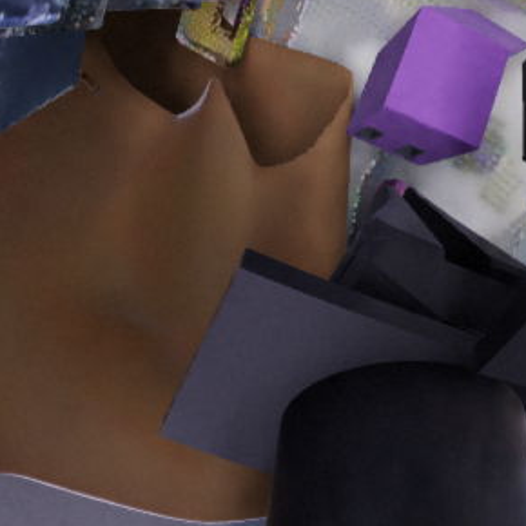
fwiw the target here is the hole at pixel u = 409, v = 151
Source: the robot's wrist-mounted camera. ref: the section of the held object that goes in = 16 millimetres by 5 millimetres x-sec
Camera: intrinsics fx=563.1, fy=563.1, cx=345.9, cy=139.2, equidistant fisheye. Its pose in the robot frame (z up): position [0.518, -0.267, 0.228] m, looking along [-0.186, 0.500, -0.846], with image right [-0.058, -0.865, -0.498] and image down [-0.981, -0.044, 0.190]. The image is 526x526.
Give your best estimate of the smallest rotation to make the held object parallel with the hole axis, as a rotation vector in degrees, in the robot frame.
[0, 0, 0]
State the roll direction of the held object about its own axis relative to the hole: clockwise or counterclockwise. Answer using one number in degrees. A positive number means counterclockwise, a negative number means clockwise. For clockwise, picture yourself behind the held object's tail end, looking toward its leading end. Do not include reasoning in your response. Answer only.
-8
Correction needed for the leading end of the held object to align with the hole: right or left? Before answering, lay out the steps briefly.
Leading end at x=393, y=181, hole at x=409, y=151
Gap along the axis ≈ 10.9 mm
Pushed straight in, it lands at x=403, y=154
Its miss has a component of 4.3 px left
Scale that way ≈ 2.68 px/mm
Offset = 4.3 / 2.68 = 1.6 mm
Final answer: Right
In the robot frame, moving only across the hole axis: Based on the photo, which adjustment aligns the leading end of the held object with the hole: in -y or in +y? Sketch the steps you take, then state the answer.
Move right ≈ 1.6 mm, along [-0.38, -0.87, -0.31]
Move away from the camera ≈ -8.3 mm, along [-0.41, 0.45, -0.79]
y: 1.6 × -0.87 + -8.3 × 0.45 = -5.1 mm
Final answer: -y
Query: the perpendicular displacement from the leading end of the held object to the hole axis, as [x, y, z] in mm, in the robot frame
[2.8, -5.2, 6.0]
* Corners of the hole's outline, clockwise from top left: x=395, y=151, x=409, y=145, x=424, y=152, x=409, y=157
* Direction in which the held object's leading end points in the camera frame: [0.36, -0.91, 0.21]
